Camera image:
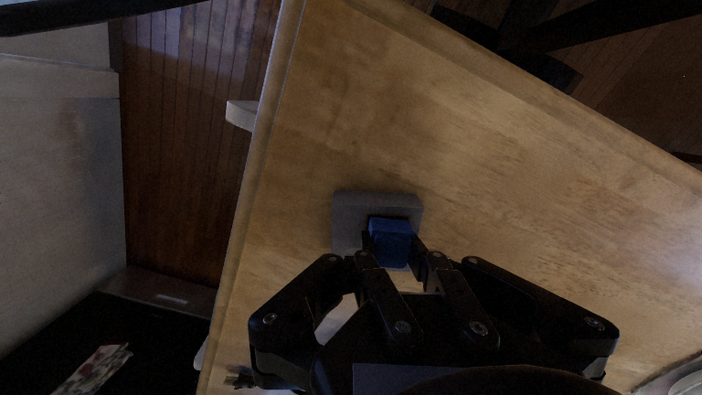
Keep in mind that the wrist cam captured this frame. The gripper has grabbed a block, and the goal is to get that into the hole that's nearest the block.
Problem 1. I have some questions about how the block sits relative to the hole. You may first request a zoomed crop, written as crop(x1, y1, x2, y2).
crop(350, 200, 450, 300)
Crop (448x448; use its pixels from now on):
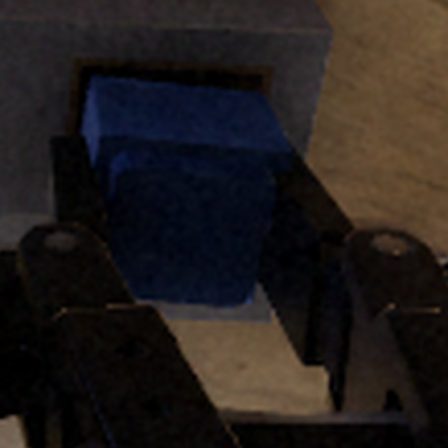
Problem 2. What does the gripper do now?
Twist the block 4° anticlockwise, as seen from its tail end. Then guide it straight in.
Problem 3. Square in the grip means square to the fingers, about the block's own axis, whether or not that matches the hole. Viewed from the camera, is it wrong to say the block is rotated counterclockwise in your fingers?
Yes
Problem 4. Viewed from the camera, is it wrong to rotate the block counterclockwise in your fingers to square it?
No
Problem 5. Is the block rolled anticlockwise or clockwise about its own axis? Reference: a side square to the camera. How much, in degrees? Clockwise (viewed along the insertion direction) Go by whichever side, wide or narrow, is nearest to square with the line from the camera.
clockwise, 22°
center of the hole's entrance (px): [162, 145]
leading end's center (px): [162, 157]
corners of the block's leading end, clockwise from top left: [90, 74], [265, 92], [228, 234], [65, 218]
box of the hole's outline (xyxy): [67, 65, 264, 220]
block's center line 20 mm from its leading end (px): [180, 226]
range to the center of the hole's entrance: 18.2 cm
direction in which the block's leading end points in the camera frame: [0.01, -0.41, 0.91]
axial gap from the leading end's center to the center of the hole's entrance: 3.4 mm
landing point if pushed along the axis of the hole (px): [160, 147]
